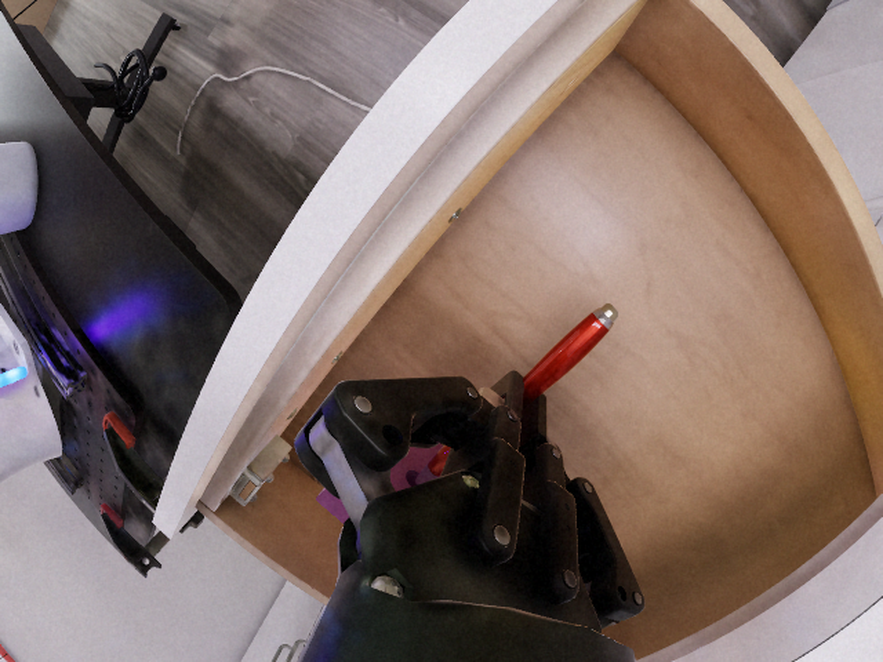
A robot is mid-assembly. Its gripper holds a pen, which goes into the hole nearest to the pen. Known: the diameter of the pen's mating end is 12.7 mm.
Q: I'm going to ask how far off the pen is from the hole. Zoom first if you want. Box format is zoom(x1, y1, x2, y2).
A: zoom(340, 430, 480, 570)
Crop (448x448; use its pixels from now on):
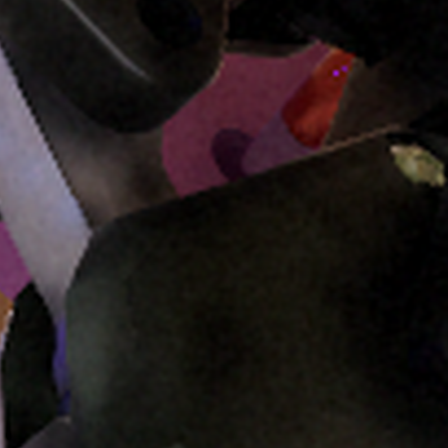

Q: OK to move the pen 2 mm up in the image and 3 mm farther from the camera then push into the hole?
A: Yes. It's already straight, so go ahead.
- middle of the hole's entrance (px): (243, 161)
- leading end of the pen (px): (249, 168)
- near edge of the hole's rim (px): (223, 176)
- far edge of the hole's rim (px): (262, 146)
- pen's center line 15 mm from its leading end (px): (304, 124)

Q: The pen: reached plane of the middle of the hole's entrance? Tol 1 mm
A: no
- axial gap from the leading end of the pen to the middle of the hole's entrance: 3 mm
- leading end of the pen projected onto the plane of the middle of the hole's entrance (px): (240, 176)
